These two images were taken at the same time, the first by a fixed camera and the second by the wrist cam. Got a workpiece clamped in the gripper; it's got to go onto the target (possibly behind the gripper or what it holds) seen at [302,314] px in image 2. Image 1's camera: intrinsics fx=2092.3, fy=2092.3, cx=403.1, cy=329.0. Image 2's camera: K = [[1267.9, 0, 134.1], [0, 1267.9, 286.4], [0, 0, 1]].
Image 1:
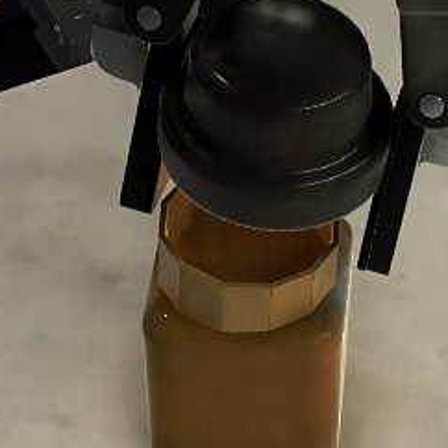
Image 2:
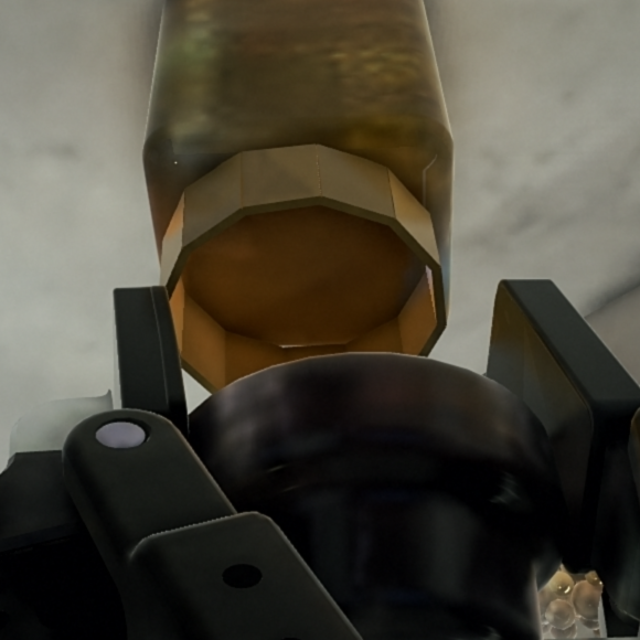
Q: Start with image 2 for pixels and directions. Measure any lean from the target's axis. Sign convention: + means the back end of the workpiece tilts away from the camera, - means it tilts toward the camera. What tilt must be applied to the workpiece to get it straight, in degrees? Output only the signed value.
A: -7

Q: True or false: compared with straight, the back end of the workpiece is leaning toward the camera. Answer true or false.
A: false

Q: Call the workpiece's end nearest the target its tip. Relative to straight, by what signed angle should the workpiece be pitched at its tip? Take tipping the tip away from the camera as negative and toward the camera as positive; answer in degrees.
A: -7°

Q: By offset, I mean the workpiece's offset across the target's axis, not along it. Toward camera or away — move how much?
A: 3.5 mm toward the camera.

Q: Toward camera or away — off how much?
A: 3.5 mm away from the camera.

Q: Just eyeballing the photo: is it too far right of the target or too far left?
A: It's too far right.

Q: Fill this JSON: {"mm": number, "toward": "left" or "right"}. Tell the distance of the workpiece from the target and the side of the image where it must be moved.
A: {"mm": 4.7, "toward": "left"}
